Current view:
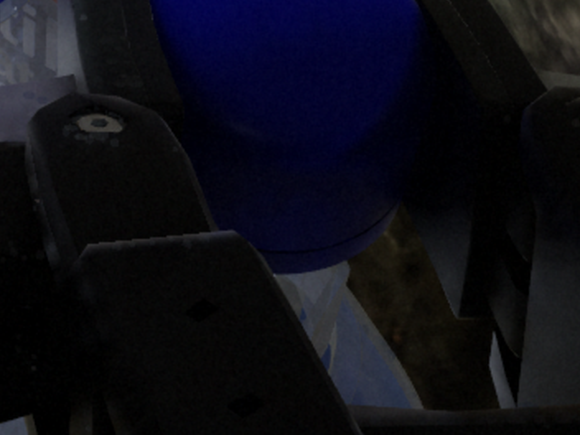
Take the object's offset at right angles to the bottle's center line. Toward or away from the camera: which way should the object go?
Away from the camera
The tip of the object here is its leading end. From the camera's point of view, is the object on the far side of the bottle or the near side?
The near side
